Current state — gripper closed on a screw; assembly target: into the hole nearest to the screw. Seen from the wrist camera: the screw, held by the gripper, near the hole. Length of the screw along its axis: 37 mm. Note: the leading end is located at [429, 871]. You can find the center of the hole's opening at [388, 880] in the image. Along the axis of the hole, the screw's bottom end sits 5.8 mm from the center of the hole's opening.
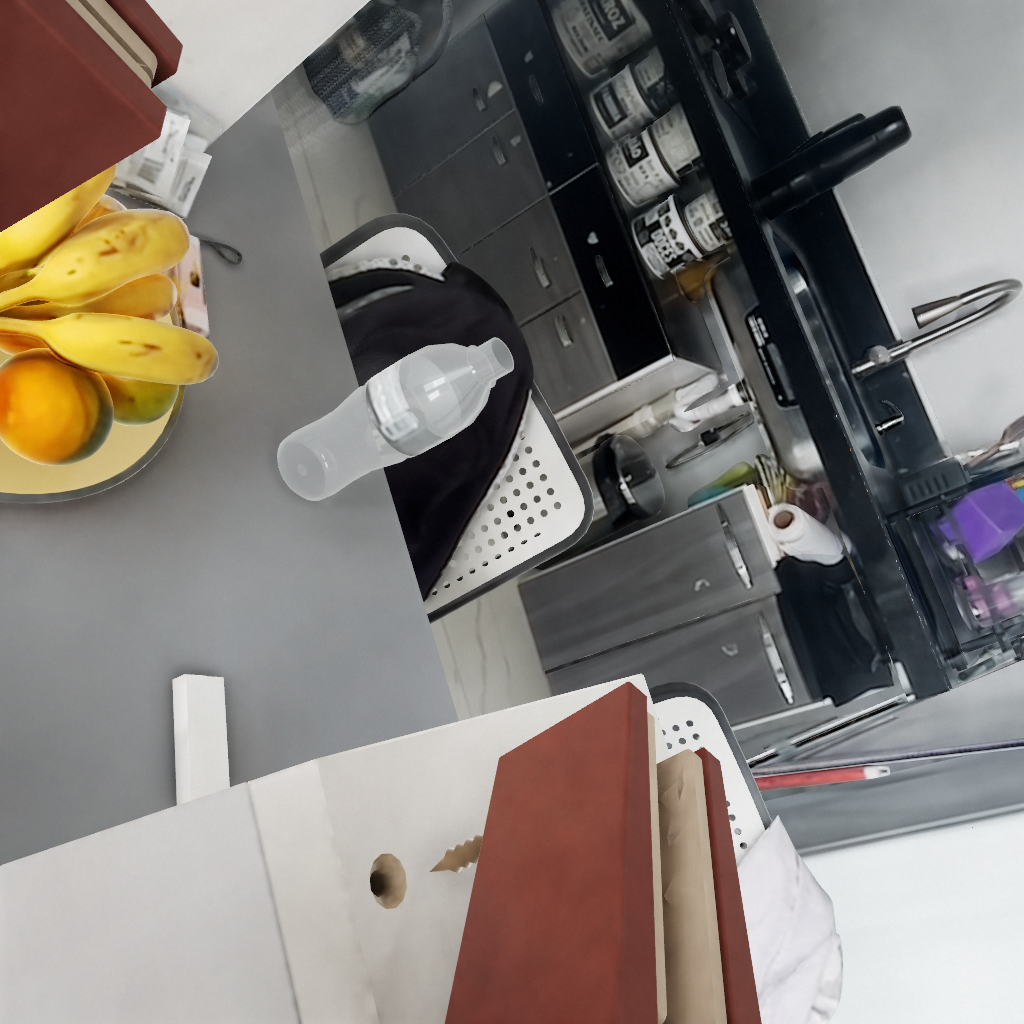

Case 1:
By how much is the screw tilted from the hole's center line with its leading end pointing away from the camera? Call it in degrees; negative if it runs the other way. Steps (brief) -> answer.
Leading end at [429, 871]
10 mm back along its center line: [480, 847]
If it were straight, that would be at [482, 859]
The difference has a component of 1.2 px away from the camera
At about 4.39 px/mm, that's 1.2 / 4.39 = 0.3 mm
Its tail end leans asin(0.3 / 10) = 2° that way, so its leading end points toward the camera
Final answer: -2
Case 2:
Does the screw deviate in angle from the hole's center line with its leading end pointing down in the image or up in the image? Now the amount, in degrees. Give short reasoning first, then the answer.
Leading end at [429, 871]
10 mm back along its center line: [480, 847]
If it were straight, that would be at [482, 859]
The difference has a component of 12.8 px up in the image
At about 7.58 px/mm, that's 12.8 / 7.58 = 1.7 mm
Its tail end leans asin(1.7 / 10) = 10° that way, so its leading end points down in the image
Final answer: down, 10 deg
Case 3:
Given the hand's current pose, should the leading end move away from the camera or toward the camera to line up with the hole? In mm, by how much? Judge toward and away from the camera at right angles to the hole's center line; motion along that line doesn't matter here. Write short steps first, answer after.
Leading end at [429, 871], hole at [388, 880]
Gap along the axis ≈ 5.8 mm
Pushed straight in, it lands at [400, 878]
Its miss has a component of 12.4 px away from the camera
Scale that way ≈ 4.73 px/mm
Offset = 12.4 / 4.73 = 2.6 mm
Final answer: toward, 2.6 mm
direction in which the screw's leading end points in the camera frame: [-0.76, 0.51, 0.40]
